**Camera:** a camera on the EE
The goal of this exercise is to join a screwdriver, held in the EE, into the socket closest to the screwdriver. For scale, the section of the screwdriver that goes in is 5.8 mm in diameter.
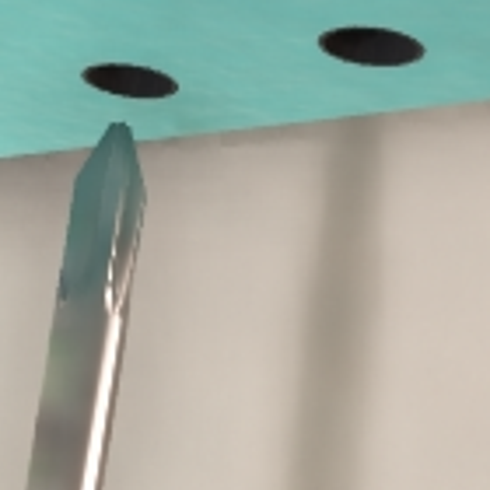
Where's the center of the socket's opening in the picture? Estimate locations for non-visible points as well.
[129, 81]
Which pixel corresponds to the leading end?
[120, 125]
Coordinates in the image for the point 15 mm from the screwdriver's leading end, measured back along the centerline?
[91, 311]
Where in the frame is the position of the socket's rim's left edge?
[86, 75]
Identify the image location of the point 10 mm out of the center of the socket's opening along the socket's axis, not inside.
[110, 207]
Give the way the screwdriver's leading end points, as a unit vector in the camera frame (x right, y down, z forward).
[0.16, -0.98, 0.12]
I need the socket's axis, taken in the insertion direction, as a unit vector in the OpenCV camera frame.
[0.15, -0.99, 0.03]
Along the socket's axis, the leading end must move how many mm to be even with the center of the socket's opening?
4.1 mm
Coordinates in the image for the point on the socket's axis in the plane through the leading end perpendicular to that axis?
[121, 133]
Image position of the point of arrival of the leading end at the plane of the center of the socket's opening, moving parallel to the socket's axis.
[129, 72]
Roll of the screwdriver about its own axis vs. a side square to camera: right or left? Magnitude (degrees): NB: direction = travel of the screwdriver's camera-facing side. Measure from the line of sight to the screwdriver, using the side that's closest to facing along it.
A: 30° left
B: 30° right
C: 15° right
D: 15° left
A
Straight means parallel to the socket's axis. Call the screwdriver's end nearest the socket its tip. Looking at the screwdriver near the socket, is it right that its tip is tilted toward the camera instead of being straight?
No
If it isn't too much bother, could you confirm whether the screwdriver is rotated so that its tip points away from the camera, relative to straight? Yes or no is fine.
Yes
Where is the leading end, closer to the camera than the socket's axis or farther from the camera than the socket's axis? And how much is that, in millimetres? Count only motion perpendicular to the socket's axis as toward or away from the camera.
1.9 mm closer
